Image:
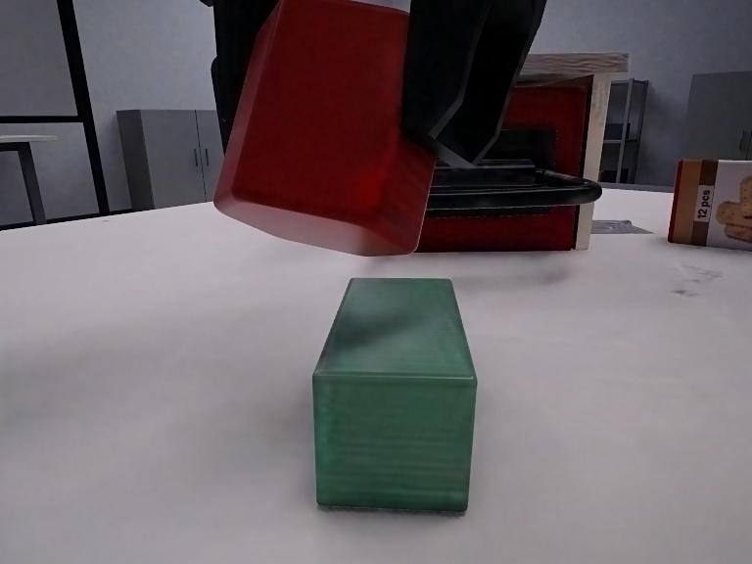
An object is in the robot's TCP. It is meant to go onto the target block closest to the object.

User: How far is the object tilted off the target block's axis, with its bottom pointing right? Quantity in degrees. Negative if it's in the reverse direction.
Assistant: -14
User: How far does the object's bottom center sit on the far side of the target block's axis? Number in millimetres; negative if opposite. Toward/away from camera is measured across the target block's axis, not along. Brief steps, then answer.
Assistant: Bottom at [313, 233], target block at [397, 314]
Gap along the axis ≈ 21.0 mm
Pushed straight on, it lands at [318, 325]
Its miss has a component of 8.7 px towards the camera
Scale that way ≈ 1.65 px/mm
Offset = 8.7 / 1.65 = 5.3 mm
So: -5.3
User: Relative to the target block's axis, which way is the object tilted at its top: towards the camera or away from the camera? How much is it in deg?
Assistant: Away, 24°
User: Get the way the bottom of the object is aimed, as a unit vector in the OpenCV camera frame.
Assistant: [-0.21, 0.97, -0.11]
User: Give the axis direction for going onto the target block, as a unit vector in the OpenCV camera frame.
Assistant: [0.01, 0.95, 0.31]
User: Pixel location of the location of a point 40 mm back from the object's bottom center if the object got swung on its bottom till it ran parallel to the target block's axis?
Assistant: [302, 22]
